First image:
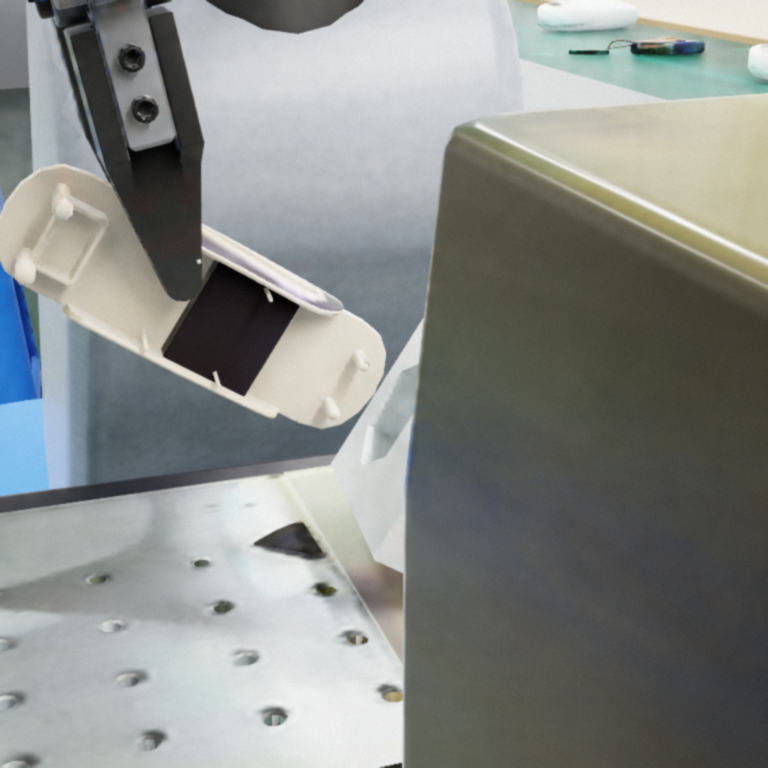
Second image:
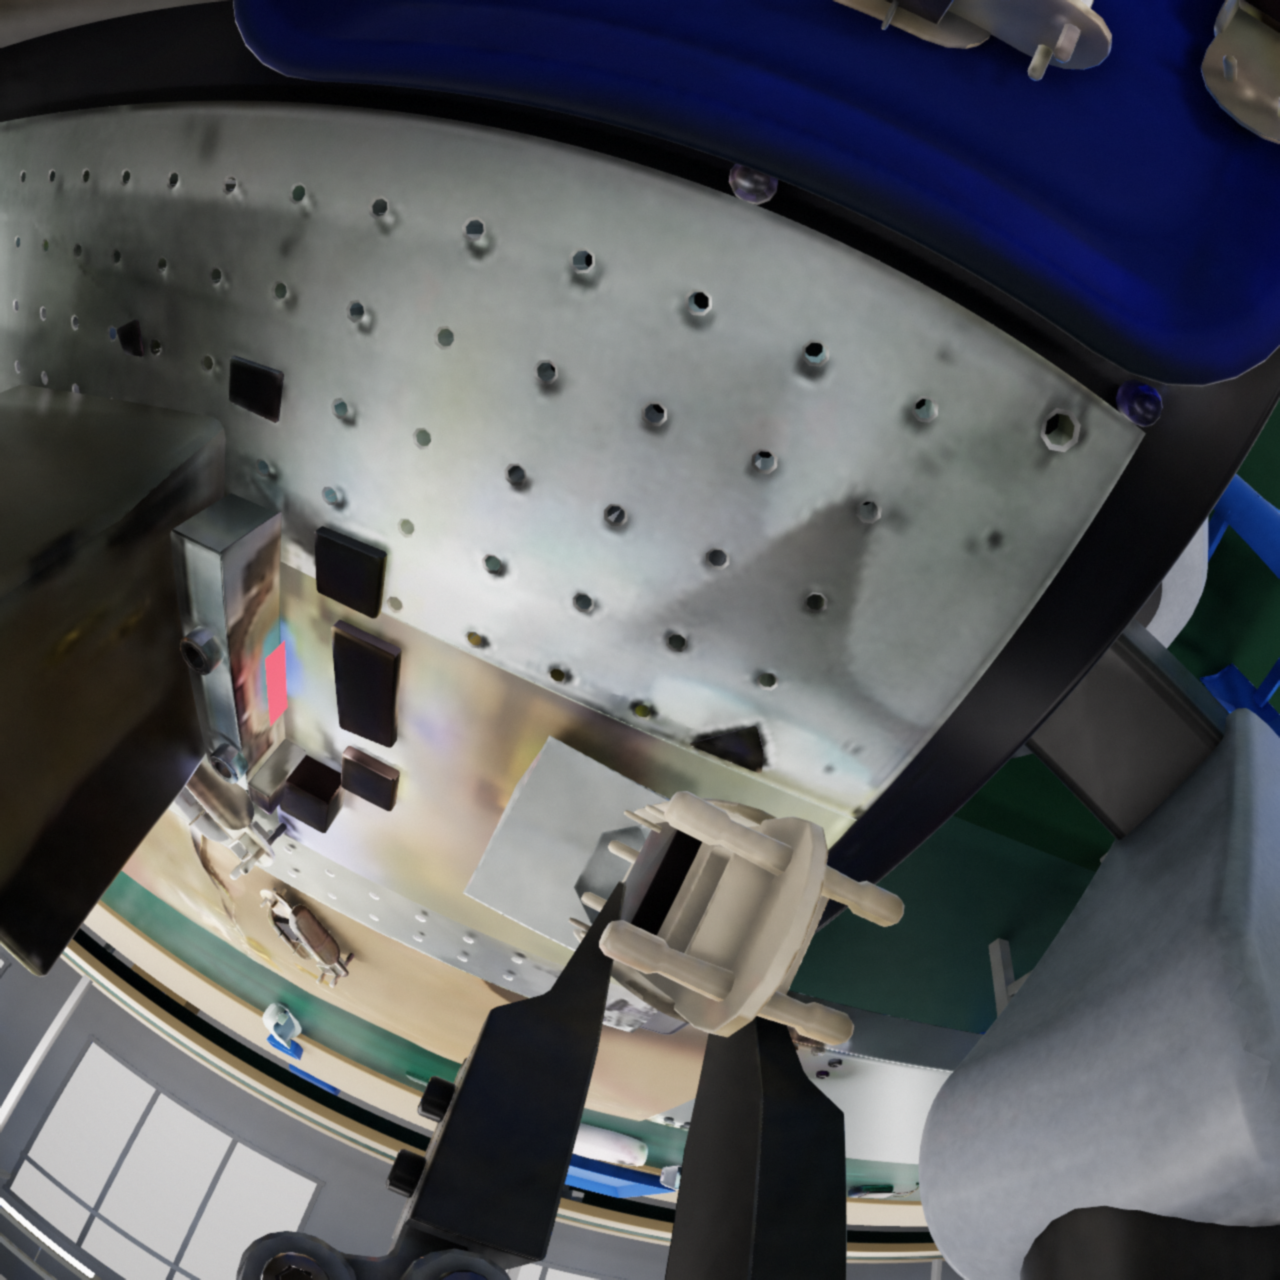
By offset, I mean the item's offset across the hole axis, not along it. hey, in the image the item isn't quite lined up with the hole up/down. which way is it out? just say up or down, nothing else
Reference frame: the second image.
down

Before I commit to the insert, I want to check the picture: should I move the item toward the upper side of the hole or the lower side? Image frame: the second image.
Move it toward the upper side in the picture.

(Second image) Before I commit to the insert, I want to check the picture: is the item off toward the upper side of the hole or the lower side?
It's off toward the lower side in the picture.
